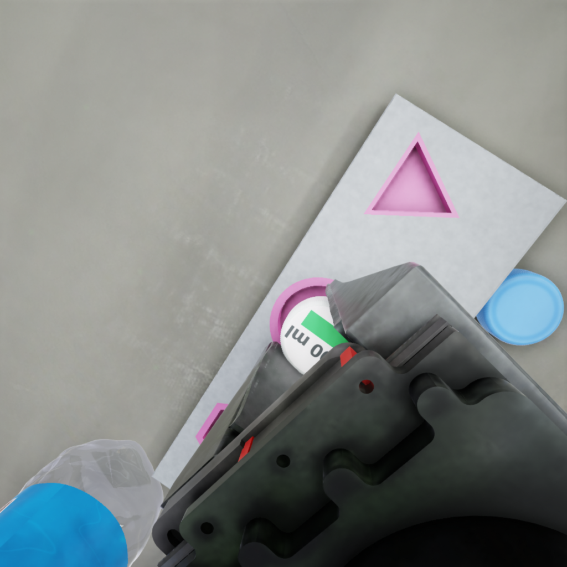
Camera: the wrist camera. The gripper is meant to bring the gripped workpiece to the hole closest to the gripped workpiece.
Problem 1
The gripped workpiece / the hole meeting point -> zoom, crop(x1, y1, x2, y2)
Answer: crop(260, 260, 410, 410)
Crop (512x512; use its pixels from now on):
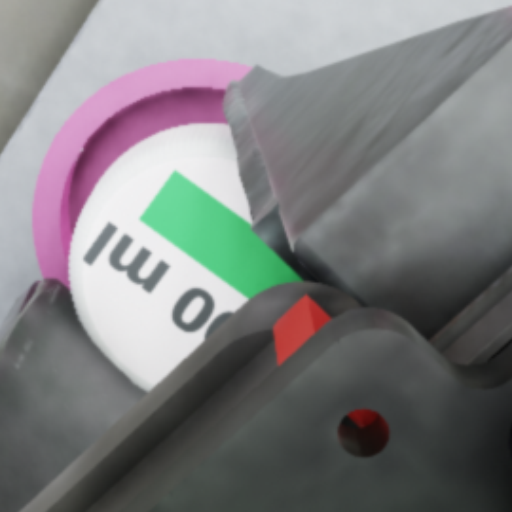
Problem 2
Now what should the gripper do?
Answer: Tilt the gripped workpiece's rear end 4° away from the camera, pivoting on its leading end. Shift the gripped workpiece 2.1 mm left. Then slide it straight in.
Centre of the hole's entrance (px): [199, 226]
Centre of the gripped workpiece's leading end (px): [210, 253]
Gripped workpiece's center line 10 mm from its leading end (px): [204, 272]
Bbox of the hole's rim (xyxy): [59, 87, 342, 360]
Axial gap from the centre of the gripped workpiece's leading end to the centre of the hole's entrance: 11.2 mm
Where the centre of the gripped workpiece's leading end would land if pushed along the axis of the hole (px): [214, 229]
